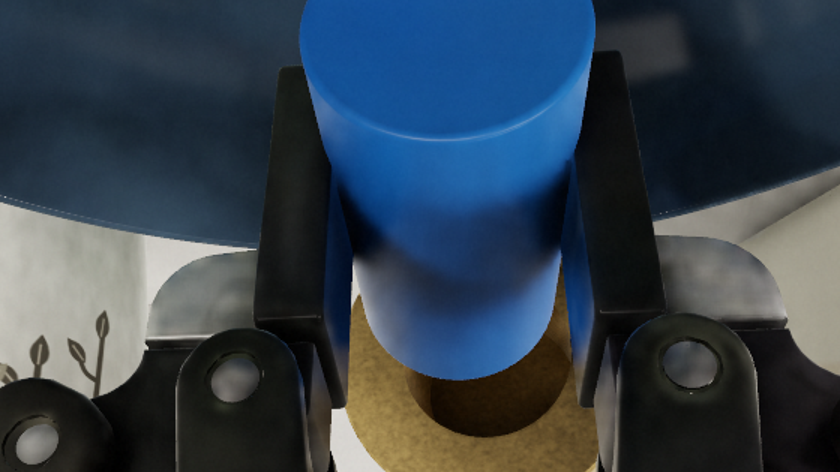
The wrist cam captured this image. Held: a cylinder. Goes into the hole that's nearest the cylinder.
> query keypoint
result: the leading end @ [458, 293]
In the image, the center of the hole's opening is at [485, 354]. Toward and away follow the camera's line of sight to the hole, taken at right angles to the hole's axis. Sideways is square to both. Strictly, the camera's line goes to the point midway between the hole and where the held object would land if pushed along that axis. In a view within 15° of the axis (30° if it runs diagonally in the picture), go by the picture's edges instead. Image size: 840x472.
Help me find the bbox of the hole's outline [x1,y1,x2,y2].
[403, 275, 571, 437]
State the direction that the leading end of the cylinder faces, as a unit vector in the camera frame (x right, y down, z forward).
[0.09, 0.46, 0.88]
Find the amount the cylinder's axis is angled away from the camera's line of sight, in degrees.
27
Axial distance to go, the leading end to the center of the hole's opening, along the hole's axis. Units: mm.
31.9 mm
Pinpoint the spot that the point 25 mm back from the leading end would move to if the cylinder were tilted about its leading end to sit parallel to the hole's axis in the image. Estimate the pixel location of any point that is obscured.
[428, 228]
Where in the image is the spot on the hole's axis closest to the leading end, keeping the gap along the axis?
[459, 295]
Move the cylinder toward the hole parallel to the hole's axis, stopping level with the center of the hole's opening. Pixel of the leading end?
[484, 351]
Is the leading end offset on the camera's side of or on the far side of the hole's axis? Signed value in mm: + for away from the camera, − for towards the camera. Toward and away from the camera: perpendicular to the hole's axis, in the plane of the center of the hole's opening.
+0.5
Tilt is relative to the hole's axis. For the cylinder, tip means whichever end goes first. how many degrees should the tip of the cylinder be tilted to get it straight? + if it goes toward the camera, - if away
-3°
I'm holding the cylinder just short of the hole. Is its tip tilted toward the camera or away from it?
Toward the camera.
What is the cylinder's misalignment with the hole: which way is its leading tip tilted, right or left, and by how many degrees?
Left, 9 degrees
